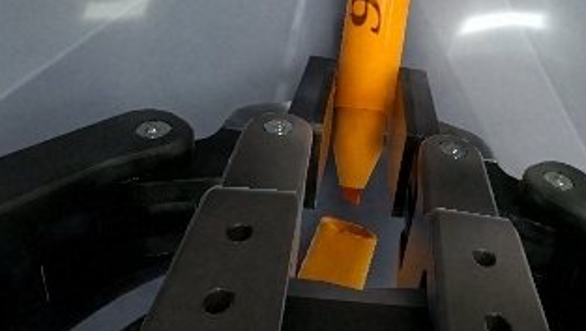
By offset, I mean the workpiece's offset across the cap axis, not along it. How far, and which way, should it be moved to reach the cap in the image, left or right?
1.6 mm right
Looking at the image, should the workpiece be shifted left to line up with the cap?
No
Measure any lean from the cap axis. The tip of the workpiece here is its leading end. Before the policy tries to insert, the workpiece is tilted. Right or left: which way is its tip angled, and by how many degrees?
Right, 12 degrees
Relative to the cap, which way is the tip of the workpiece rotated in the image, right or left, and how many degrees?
Right, 12 degrees
